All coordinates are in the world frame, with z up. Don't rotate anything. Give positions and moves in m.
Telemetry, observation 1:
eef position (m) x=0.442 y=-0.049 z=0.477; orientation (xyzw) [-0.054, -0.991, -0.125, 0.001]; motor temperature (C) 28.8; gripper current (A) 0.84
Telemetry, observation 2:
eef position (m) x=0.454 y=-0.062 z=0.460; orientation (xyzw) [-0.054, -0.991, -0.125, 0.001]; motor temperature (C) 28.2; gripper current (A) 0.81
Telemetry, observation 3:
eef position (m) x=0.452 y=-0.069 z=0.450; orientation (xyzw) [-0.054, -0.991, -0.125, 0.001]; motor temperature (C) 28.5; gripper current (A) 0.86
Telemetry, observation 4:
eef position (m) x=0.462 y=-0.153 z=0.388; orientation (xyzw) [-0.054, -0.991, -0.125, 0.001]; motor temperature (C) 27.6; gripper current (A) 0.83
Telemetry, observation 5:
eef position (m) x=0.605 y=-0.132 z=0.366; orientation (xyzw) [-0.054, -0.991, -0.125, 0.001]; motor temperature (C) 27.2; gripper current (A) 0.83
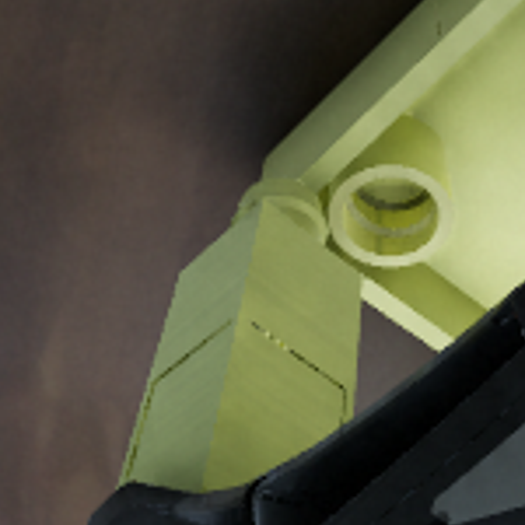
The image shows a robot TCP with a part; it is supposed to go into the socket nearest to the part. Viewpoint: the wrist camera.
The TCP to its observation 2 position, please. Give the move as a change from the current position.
x=-0.151 y=0.070 z=0.094

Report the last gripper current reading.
0.83 A
